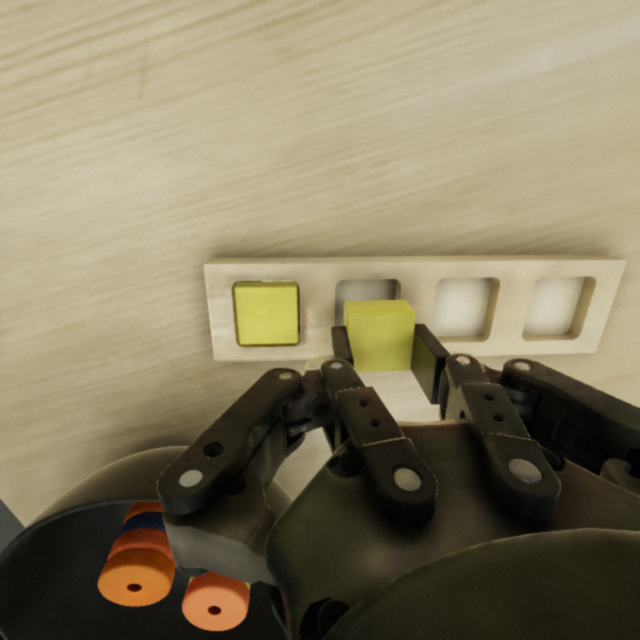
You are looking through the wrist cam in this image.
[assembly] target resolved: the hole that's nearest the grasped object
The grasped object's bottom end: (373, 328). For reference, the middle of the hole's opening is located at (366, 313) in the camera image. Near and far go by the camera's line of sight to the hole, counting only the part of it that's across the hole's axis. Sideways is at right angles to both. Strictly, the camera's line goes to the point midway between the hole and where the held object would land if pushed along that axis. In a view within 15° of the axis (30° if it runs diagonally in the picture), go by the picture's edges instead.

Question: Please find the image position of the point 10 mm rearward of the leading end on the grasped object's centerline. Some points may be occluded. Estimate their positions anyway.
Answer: (377, 336)
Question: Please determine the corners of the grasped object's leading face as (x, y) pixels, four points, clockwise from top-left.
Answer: (343, 300), (406, 298), (401, 353), (343, 355)
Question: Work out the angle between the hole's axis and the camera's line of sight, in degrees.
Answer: 24
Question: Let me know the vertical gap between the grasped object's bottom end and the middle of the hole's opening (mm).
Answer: 8
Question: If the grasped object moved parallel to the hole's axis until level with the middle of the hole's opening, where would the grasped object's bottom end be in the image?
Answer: (370, 322)
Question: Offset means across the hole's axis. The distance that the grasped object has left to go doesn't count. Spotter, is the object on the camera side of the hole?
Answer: No
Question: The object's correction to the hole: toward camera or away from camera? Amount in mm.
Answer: Toward camera, 6 mm.
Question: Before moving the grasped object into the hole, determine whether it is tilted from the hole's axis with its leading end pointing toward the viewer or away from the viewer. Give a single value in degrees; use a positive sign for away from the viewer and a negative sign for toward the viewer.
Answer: -1
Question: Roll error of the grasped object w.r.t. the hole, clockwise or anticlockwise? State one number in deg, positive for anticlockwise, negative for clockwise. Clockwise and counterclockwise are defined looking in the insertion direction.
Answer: 1
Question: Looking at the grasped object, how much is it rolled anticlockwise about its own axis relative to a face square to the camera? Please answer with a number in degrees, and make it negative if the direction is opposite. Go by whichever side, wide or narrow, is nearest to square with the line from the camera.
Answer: -23
